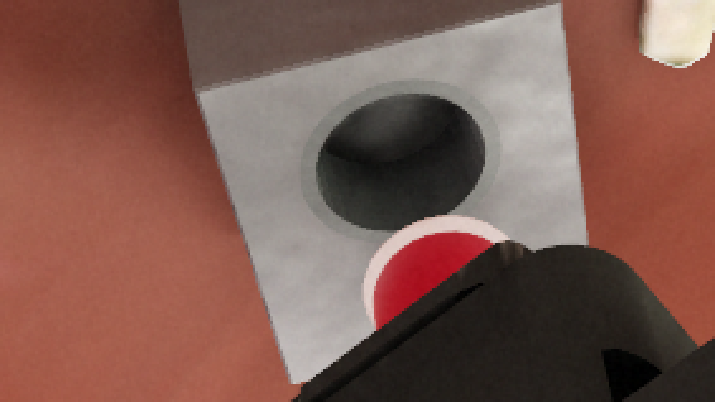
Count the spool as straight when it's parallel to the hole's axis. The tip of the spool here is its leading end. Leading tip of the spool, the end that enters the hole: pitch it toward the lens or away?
Toward the lens
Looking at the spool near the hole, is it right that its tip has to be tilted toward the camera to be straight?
Yes
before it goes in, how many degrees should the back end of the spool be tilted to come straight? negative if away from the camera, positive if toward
-9°
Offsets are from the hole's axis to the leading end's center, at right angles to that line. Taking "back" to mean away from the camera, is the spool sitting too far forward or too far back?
too far back
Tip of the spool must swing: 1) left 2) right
1
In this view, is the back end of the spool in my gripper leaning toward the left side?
Yes
